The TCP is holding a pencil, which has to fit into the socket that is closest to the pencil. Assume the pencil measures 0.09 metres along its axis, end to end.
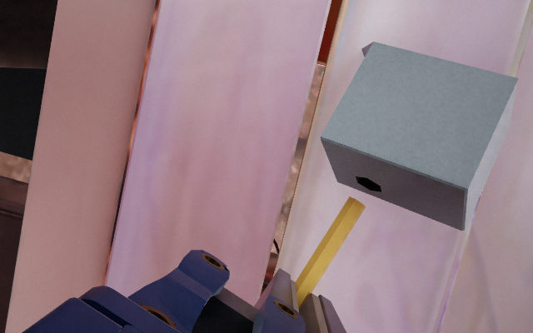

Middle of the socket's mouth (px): [368, 184]
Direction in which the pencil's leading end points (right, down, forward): [0.54, -0.84, 0.08]
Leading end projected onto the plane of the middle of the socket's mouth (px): [365, 185]
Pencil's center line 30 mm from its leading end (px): [308, 279]
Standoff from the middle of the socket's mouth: 6 mm
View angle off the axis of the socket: 70 degrees
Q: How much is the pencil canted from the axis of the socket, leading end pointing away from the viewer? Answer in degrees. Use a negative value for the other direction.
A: -11
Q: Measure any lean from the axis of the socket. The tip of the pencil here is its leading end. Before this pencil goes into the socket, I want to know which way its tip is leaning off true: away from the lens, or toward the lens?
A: Toward the lens
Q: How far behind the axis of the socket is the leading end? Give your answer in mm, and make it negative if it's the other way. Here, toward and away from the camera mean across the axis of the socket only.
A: 3
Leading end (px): [357, 201]
